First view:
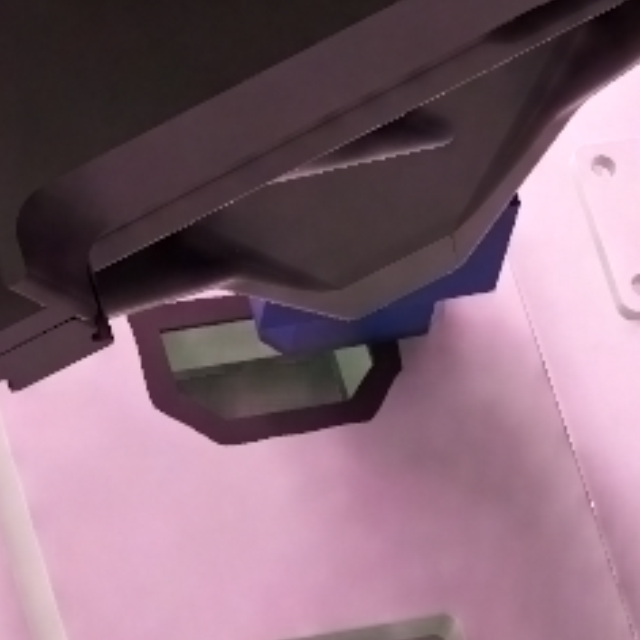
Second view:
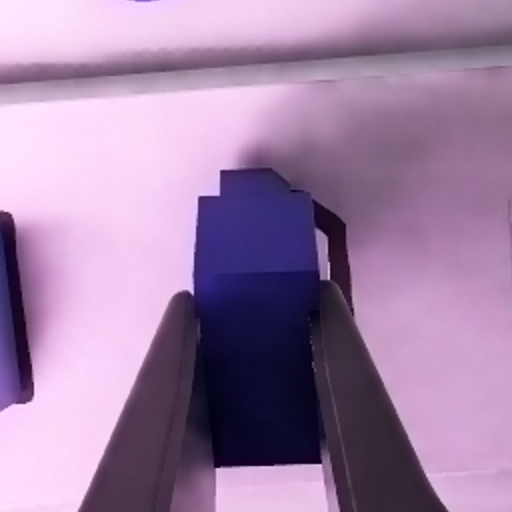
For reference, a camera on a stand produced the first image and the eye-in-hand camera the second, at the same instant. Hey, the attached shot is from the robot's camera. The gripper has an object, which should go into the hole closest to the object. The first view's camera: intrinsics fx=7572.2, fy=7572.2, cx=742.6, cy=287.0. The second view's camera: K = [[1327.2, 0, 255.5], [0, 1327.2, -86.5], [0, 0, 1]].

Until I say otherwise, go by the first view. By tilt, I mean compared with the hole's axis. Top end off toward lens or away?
toward
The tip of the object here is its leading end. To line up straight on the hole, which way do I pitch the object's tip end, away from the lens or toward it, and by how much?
Toward the lens, 4°
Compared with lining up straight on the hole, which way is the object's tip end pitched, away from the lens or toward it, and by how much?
Away from the lens, 4°
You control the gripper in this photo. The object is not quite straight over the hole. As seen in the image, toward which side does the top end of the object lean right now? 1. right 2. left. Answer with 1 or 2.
2
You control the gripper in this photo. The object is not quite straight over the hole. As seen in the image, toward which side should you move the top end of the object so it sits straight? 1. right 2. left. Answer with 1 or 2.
1
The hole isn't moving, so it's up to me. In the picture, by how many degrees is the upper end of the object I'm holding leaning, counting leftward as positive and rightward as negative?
5°
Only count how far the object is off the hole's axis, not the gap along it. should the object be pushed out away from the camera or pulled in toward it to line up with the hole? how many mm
pulled in toward the camera, 7.0 mm
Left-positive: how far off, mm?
-3.8 mm
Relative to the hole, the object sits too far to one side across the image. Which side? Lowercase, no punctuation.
right
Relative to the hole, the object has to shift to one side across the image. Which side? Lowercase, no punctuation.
left
